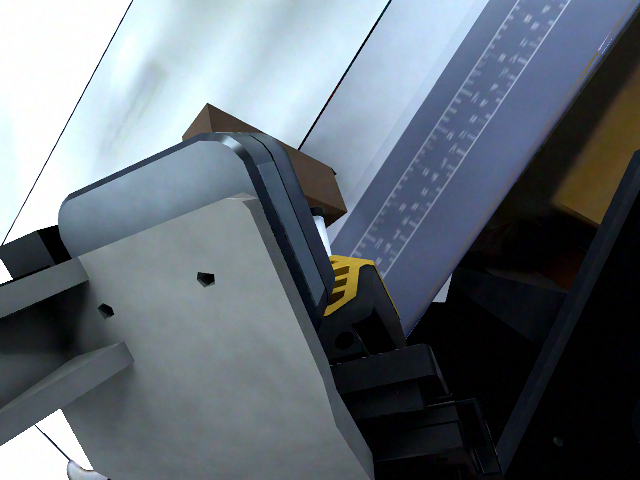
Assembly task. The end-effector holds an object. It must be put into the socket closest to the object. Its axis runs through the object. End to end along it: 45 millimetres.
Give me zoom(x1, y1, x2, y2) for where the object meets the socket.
zoom(260, 160, 360, 260)
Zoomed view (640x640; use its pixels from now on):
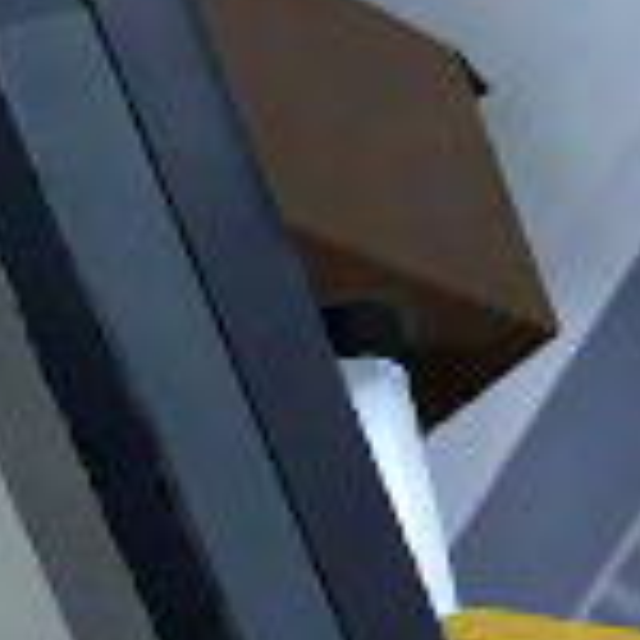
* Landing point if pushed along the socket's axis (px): (351, 368)
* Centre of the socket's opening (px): (341, 340)
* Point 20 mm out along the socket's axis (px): (407, 549)
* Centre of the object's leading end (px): (356, 384)

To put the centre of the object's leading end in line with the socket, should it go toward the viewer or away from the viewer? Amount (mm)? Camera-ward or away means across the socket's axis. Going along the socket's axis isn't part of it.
Toward, 4.5 mm

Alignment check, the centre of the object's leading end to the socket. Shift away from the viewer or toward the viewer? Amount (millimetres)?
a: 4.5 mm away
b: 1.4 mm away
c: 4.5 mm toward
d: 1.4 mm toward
c
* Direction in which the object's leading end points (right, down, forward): [-0.15, -0.86, 0.49]
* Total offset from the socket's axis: 4.5 mm
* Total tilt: 6°
